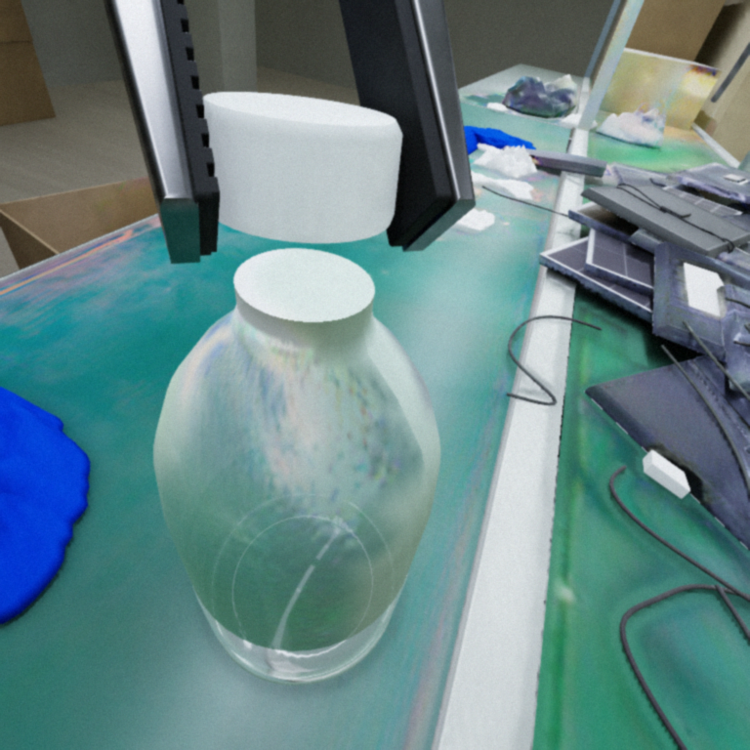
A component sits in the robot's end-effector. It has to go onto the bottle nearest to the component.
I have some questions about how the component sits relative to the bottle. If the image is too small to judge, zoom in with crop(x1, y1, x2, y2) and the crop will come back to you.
crop(170, 40, 550, 420)
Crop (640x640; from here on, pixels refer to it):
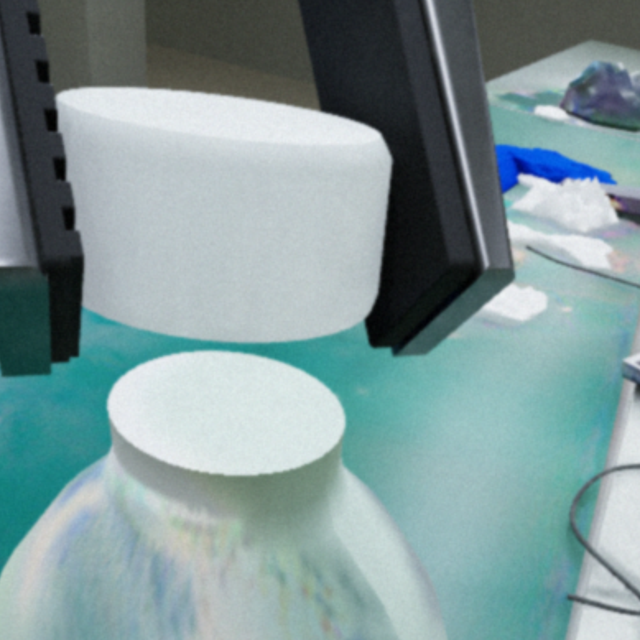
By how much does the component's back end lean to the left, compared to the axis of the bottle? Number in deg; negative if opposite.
1
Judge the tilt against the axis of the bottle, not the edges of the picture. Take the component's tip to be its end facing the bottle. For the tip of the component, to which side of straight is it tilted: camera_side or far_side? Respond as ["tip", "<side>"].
["tip", "camera_side"]
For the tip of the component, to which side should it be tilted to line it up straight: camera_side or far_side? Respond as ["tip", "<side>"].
["tip", "far_side"]
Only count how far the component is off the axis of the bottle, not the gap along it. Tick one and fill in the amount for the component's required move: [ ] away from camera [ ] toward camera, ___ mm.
Toward camera, 2 mm
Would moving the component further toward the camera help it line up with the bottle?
Yes
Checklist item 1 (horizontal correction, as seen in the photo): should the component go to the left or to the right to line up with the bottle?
Right
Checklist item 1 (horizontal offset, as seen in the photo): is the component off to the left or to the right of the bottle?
Left
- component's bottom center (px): x=222, y=284
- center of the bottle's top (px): x=229, y=406
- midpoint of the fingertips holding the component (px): x=257, y=314
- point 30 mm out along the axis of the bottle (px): x=241, y=144
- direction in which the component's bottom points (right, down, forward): [-0.12, 0.78, 0.61]
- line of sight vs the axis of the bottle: 59 degrees
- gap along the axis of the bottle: 1.5 cm
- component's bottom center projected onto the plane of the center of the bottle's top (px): x=219, y=398
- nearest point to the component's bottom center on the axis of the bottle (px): x=235, y=291
